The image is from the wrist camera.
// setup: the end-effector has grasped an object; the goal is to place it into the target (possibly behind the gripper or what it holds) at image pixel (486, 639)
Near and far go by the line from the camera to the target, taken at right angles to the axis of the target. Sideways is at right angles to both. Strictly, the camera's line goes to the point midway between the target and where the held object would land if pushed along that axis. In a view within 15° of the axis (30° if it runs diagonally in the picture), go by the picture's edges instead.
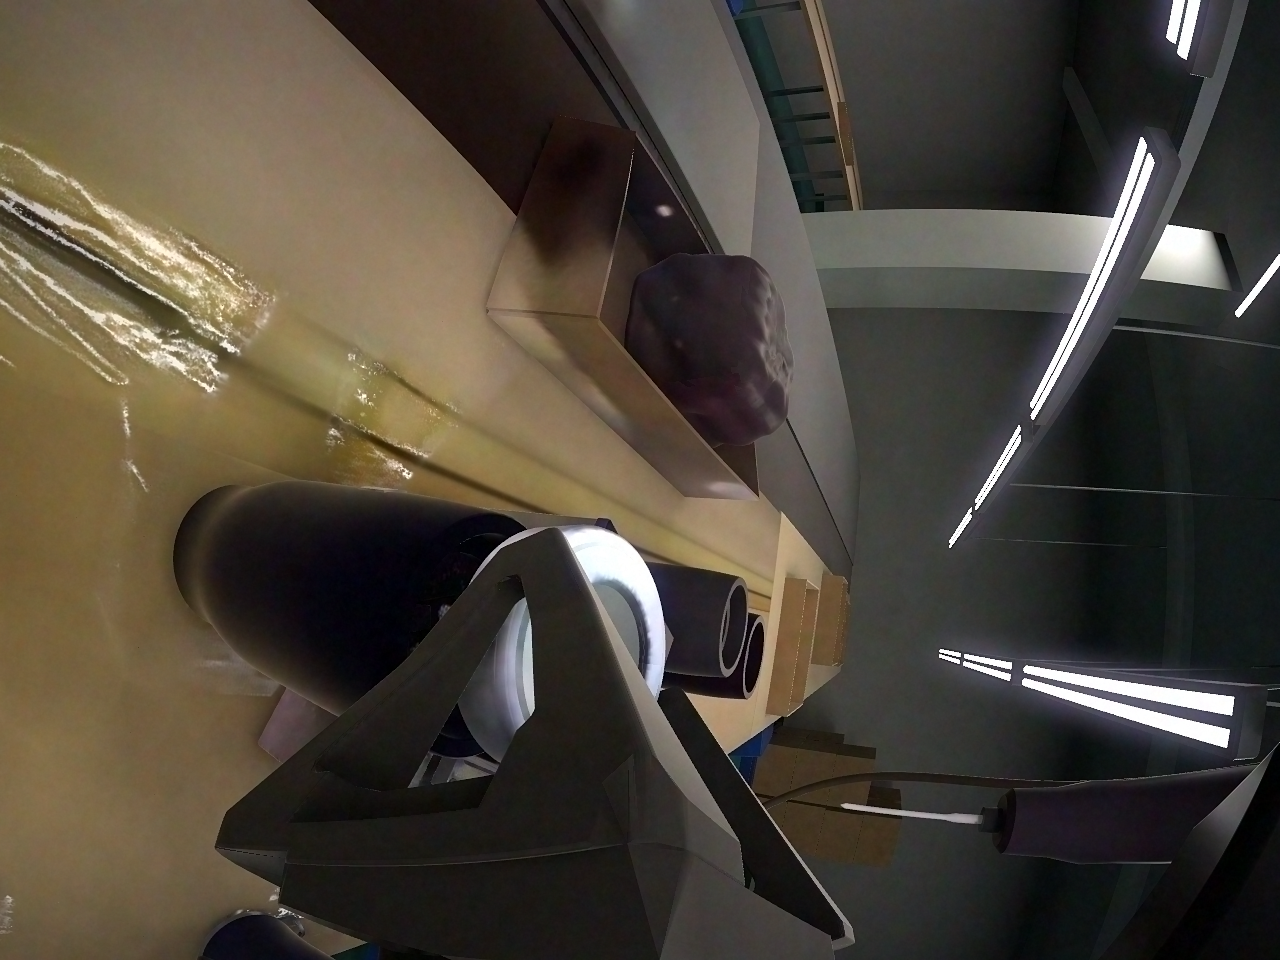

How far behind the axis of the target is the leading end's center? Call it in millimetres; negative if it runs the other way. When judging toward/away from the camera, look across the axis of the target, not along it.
-14.9
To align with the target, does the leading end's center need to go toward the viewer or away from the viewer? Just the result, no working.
away
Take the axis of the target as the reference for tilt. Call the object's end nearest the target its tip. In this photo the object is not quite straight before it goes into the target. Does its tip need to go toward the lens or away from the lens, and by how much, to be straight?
Toward the lens, 10.8°
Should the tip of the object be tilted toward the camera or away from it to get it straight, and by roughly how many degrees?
Toward the camera, 10.8°
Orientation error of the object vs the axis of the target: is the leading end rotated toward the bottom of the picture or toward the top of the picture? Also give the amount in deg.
4.6° down
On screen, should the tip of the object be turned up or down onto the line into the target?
up
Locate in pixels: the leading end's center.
(551, 651)
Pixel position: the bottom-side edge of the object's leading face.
(531, 771)
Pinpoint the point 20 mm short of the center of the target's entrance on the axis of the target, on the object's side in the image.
(542, 653)
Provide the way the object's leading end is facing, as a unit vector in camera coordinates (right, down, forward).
[-0.83, 0.10, 0.55]
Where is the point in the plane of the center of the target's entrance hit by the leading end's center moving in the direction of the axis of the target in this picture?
(454, 626)
